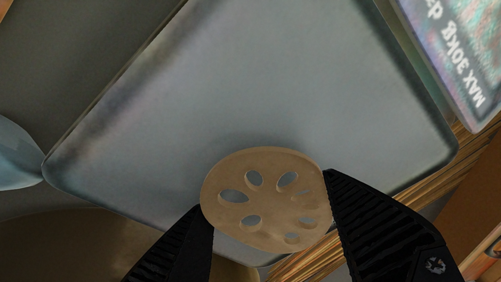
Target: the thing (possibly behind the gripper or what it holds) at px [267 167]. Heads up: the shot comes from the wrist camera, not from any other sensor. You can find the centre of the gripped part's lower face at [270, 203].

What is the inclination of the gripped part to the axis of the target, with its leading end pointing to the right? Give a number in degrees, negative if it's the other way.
8.0
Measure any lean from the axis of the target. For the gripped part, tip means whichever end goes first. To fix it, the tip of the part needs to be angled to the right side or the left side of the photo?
It needs to be angled to the left side.
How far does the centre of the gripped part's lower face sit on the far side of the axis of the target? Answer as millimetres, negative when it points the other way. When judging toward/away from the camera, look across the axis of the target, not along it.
9.4
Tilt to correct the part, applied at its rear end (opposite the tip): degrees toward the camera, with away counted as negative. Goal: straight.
-6.1°
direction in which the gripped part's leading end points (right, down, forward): [0.05, -0.55, 0.83]
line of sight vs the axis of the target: 44.4°
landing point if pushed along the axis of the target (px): [265, 180]
